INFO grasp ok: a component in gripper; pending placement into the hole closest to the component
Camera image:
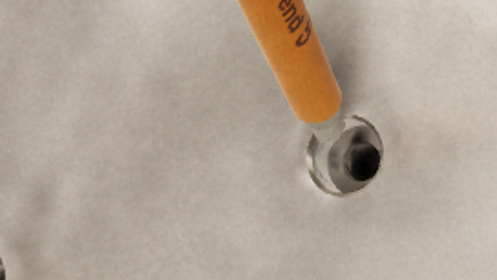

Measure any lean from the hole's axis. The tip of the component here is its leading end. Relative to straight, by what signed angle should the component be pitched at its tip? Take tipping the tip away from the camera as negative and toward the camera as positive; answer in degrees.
+7.5°

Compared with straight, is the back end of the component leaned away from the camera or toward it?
Toward the camera

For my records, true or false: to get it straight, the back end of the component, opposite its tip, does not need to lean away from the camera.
False

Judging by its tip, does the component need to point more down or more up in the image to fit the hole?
up

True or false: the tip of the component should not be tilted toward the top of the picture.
False

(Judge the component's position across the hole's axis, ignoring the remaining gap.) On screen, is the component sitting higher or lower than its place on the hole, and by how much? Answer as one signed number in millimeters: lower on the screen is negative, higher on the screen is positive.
+3 mm

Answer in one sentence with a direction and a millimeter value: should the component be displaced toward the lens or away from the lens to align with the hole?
It should be displaced 2 mm toward the lens.

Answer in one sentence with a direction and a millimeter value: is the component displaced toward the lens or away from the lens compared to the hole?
It is displaced 2 mm away from the lens.
